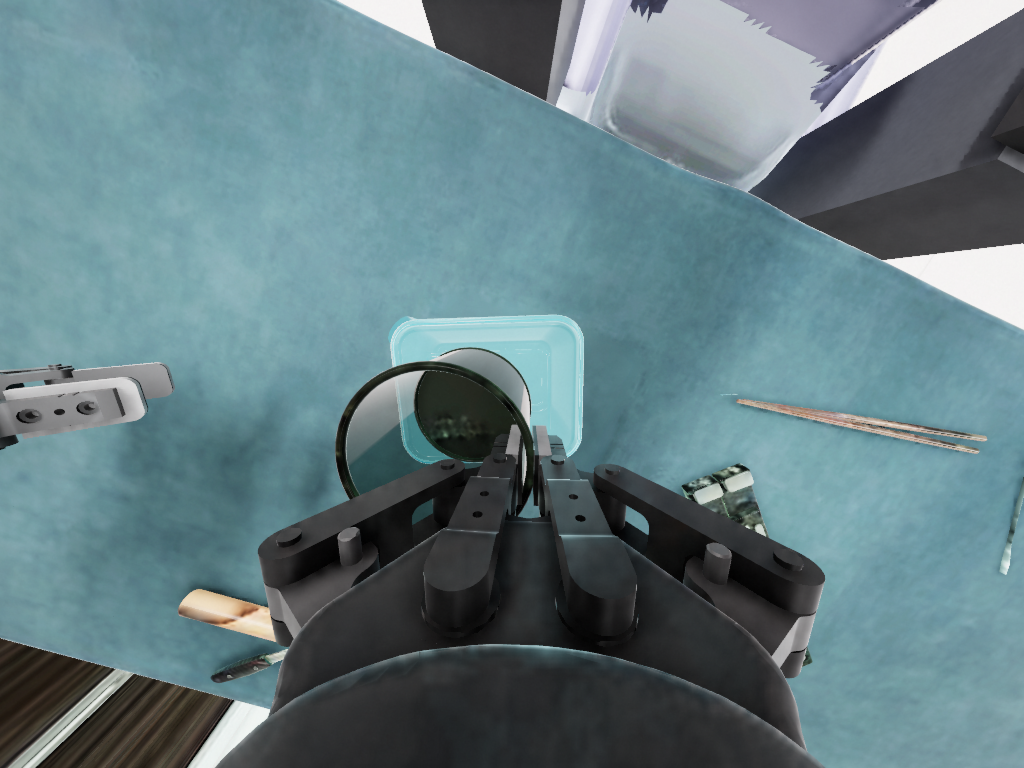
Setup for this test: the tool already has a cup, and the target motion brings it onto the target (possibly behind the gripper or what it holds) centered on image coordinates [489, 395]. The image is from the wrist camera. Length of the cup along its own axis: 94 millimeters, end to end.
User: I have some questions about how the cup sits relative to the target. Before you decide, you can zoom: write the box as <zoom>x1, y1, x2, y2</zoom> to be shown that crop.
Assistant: <zoom>340, 260, 640, 560</zoom>
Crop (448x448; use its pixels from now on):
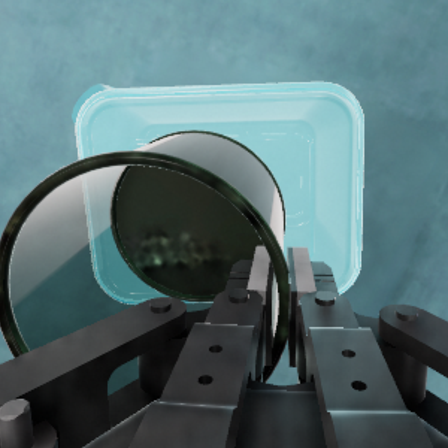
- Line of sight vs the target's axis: 17 deg
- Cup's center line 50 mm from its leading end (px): (173, 252)
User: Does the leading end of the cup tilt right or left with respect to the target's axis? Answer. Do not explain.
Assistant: Right
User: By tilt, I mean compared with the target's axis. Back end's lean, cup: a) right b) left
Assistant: b
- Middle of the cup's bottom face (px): (197, 217)
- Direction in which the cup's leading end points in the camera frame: [0.06, -0.20, 0.98]
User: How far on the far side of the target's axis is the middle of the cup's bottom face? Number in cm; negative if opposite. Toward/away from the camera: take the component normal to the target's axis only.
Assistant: 0.76
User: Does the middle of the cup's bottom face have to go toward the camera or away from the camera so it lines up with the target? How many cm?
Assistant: Toward, 0.76 cm
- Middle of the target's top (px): (223, 202)
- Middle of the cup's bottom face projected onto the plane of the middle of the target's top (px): (200, 210)
